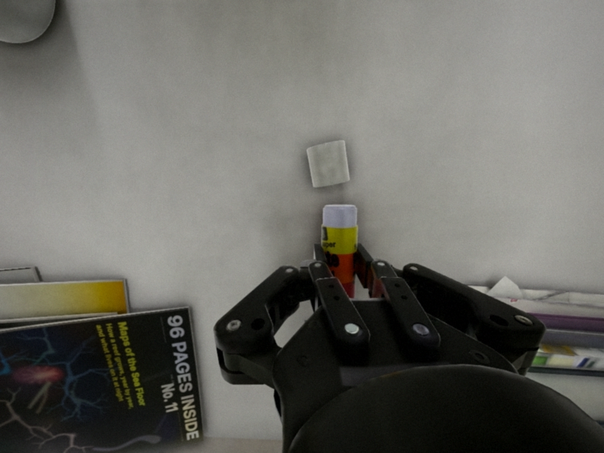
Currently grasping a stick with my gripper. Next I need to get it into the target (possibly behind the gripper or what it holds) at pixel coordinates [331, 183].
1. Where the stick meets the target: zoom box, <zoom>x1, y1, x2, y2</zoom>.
<zoom>260, 140, 440, 320</zoom>
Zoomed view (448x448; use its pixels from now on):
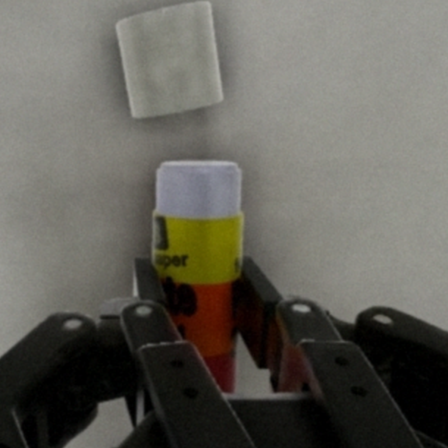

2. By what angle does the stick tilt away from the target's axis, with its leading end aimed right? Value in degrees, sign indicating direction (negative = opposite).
10

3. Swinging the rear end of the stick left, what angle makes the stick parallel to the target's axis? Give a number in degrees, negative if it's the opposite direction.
-10

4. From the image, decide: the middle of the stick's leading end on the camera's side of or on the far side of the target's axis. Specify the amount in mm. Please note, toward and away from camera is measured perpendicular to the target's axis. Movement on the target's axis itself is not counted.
Unclear from this view: probably between 14.0 mm to the camera's side and 7.0 mm to the far side. I'd look again from closer, or from another side.

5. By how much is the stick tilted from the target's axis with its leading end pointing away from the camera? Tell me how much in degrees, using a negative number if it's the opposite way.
7

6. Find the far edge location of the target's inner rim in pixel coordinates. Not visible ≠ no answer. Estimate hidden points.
(176, 104)

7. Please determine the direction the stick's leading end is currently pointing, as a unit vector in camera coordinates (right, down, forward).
[-0.01, -0.98, -0.18]

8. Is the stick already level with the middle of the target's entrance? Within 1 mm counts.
no

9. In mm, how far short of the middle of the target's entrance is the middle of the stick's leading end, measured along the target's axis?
18.2 mm

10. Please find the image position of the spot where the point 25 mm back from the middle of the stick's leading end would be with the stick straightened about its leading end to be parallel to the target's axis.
(209, 234)

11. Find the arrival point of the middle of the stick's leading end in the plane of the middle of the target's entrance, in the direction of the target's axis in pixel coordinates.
(190, 106)
